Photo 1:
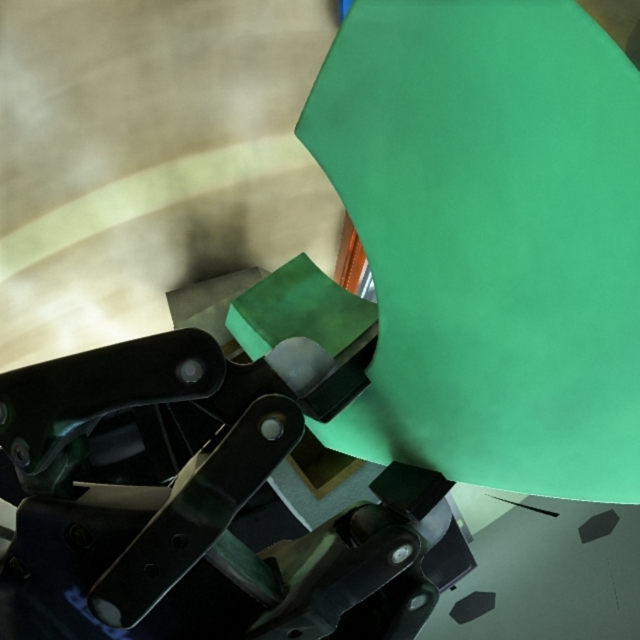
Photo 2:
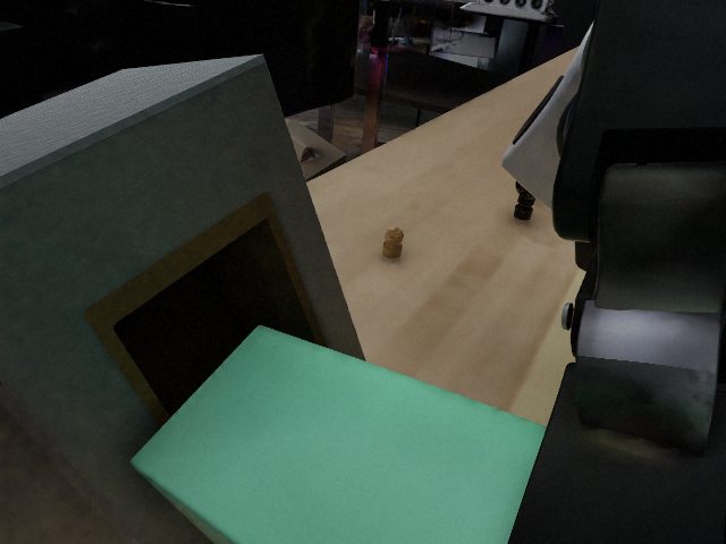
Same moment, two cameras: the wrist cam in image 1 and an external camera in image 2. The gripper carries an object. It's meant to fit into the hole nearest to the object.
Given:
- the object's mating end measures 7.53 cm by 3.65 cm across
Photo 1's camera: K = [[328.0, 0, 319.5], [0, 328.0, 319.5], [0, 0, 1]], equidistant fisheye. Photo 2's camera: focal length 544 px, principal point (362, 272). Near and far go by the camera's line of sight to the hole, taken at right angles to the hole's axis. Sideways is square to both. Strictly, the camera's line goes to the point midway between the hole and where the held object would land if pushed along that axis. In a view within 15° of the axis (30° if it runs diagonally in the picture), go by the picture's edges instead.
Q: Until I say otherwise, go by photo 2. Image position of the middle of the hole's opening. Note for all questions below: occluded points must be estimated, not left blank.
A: (264, 400)
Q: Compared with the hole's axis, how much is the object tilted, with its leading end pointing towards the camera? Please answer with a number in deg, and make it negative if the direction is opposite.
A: +0.7
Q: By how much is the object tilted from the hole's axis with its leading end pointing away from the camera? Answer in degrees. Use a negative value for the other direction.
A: -0.7
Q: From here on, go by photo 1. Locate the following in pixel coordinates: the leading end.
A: (302, 364)
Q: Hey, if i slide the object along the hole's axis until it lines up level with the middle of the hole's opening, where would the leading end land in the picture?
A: (300, 365)
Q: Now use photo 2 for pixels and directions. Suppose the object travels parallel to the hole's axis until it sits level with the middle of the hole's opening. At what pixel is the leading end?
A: (261, 474)
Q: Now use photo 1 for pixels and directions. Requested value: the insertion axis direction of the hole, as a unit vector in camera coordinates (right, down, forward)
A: [-0.35, 0.24, 0.90]
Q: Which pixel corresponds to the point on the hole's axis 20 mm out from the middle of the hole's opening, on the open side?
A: (318, 404)
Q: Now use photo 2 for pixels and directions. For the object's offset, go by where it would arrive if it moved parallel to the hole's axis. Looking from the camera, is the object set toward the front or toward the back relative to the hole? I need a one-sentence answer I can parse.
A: It is set toward the back.
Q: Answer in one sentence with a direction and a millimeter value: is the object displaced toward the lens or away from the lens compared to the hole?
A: It is displaced 12.3 mm away from the lens.
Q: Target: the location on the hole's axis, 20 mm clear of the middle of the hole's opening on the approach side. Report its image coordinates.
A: (325, 431)
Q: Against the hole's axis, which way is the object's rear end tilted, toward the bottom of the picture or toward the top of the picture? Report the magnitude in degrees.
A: up, 0.7°
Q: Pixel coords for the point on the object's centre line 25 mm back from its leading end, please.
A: (353, 530)
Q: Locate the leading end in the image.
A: (273, 481)
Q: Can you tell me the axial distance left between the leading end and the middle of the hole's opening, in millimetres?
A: 4.3 mm
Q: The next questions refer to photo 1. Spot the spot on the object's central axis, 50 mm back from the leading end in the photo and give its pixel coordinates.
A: (346, 346)
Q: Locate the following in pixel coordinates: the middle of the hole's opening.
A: (304, 404)
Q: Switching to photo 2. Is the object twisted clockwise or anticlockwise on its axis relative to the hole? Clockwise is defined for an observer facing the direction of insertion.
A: anticlockwise
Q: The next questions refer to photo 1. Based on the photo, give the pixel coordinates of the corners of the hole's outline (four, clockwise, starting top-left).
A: (224, 356), (292, 316), (374, 443), (316, 491)
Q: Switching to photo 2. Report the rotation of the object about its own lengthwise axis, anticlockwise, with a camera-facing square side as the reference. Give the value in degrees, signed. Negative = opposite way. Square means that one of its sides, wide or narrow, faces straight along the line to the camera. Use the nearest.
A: -11.9
